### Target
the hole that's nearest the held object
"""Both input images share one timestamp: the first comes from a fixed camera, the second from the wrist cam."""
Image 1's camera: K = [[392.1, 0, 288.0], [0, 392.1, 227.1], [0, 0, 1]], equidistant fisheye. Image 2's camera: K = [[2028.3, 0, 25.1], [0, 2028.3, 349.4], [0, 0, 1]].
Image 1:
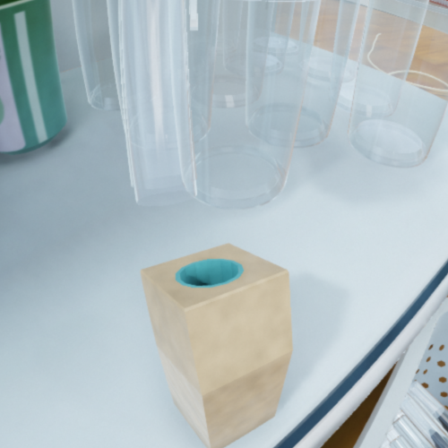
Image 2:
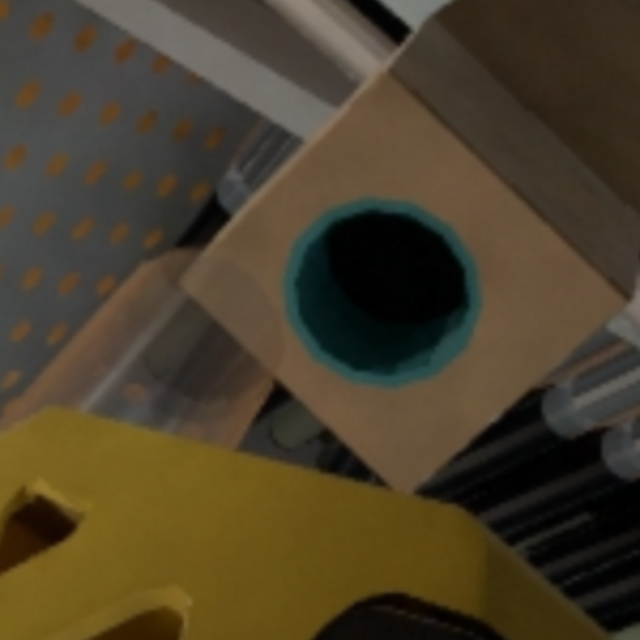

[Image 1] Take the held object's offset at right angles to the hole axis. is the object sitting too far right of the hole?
no
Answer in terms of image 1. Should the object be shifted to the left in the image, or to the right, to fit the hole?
It should be shifted to the right.
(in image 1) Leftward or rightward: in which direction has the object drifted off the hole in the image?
Leftward
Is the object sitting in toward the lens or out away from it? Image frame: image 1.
in
